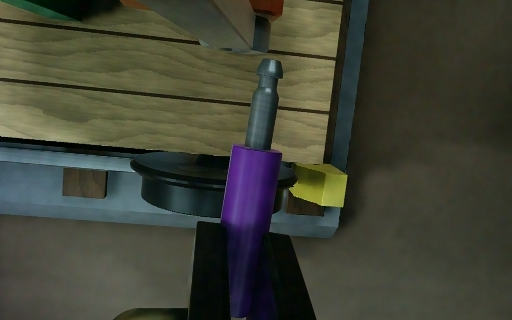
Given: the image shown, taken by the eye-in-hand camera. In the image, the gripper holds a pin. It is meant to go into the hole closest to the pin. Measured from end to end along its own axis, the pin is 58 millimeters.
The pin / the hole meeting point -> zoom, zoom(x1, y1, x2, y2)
zoom(170, 40, 360, 230)
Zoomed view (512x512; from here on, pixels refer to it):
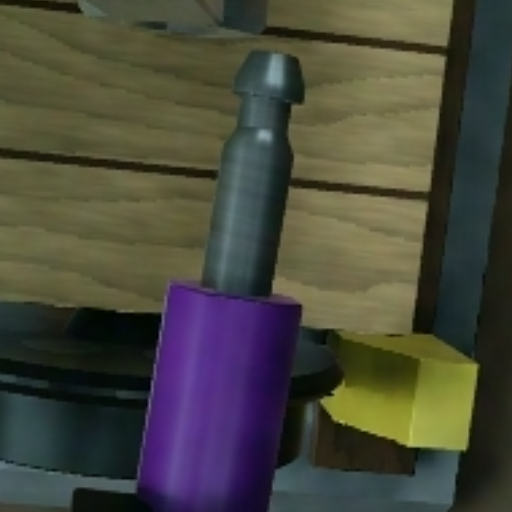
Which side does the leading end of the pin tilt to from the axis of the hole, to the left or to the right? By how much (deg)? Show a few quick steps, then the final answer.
Leading end at (274, 54)
30 mm back along its center line: (215, 410)
If it were straight, that would be at (235, 410)
The difference has a component of 20.8 px to the left
At about 11.77 px/mm, that's 20.8 / 11.77 = 1.8 mm
Its rear end leans asin(1.8 / 30) = 3° that way, so its leading end points to the right
So: 3° right
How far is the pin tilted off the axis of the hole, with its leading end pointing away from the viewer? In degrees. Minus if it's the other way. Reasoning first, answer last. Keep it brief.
Leading end at (274, 54)
30 mm back along its center line: (215, 410)
If it were straight, that would be at (235, 410)
The difference has a component of 3.1 px toward the viewer
At about 2.64 px/mm, that's 3.1 / 2.64 = 1.2 mm
Its rear end leans asin(1.2 / 30) = 2° that way, so its leading end points away from the viewer
So: 2
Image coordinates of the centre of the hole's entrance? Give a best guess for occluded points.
(171, 26)
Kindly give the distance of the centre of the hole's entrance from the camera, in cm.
10.6 cm
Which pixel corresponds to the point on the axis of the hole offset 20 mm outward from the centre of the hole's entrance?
(147, 273)
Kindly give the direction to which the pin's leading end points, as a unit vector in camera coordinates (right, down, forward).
[0.16, -0.98, -0.11]
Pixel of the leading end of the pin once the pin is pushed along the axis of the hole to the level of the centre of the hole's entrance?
(276, 39)
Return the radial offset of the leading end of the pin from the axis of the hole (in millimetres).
8.7
